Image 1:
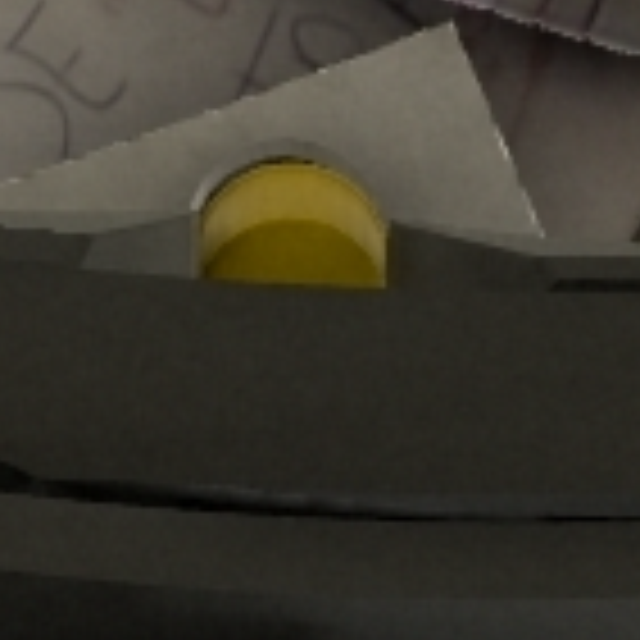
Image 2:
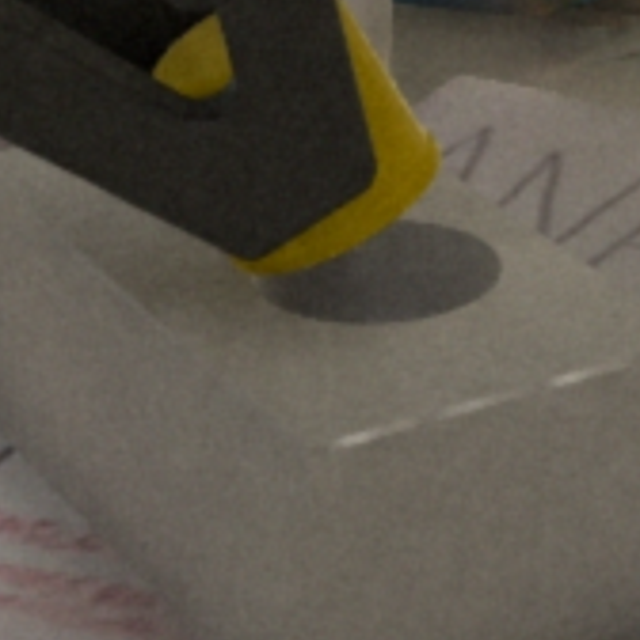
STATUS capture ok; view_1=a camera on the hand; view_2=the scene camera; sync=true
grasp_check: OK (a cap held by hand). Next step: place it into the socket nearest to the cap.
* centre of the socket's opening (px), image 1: (284, 233)
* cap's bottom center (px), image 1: (290, 255)
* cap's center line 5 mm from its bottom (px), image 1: (290, 268)
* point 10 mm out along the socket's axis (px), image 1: (286, 220)
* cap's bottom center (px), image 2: (335, 204)
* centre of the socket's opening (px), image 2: (377, 270)
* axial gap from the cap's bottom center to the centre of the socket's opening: 7 mm
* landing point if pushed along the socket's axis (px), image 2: (339, 276)
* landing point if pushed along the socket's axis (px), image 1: (288, 263)

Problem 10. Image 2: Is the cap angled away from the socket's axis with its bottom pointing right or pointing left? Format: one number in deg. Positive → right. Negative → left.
24

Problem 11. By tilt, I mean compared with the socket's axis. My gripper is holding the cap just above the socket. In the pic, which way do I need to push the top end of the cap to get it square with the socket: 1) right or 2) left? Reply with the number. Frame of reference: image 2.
1

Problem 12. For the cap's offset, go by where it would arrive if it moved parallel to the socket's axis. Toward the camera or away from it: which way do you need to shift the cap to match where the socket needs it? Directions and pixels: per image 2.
Away

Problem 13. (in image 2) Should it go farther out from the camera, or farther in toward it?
Farther out from the camera, 1 mm.

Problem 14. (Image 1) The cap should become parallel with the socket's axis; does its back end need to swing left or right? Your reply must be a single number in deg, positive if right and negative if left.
2

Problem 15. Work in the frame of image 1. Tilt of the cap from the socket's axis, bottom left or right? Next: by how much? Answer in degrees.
2° right
